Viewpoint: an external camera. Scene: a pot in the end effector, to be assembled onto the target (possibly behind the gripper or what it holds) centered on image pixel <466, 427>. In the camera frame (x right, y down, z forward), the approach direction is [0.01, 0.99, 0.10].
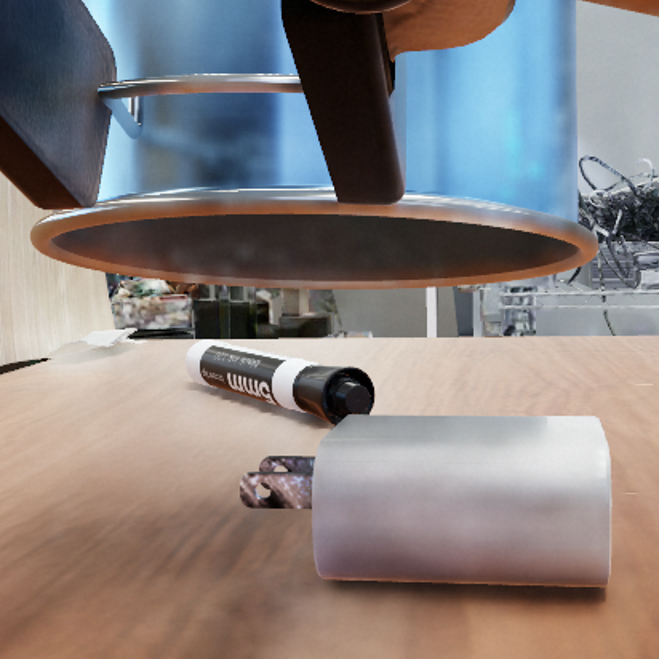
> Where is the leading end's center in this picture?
(321, 261)

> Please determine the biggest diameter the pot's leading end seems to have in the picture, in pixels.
568 px

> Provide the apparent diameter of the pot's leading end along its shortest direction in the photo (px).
77 px

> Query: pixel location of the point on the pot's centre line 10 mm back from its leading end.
(321, 205)

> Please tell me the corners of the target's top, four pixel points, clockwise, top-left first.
(313, 442), (347, 411), (601, 413), (612, 446)

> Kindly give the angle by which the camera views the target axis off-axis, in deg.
79 degrees

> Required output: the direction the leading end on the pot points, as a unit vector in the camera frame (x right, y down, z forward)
[0.00, 1.00, -0.05]

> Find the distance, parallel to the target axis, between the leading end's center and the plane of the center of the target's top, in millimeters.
28.8 mm

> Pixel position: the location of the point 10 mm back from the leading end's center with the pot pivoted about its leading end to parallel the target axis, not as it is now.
(320, 204)

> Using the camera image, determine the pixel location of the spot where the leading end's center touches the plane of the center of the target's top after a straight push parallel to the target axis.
(324, 421)

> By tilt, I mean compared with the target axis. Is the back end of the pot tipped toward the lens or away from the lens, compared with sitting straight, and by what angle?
Away from the lens, 9°

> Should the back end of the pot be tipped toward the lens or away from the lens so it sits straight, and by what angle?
Toward the lens, 9°

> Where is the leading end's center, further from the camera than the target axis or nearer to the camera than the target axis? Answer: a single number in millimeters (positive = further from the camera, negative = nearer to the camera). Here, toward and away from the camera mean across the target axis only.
7.7

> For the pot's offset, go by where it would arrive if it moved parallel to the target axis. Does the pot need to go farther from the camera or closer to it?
Closer to the camera, by 7.7 mm.
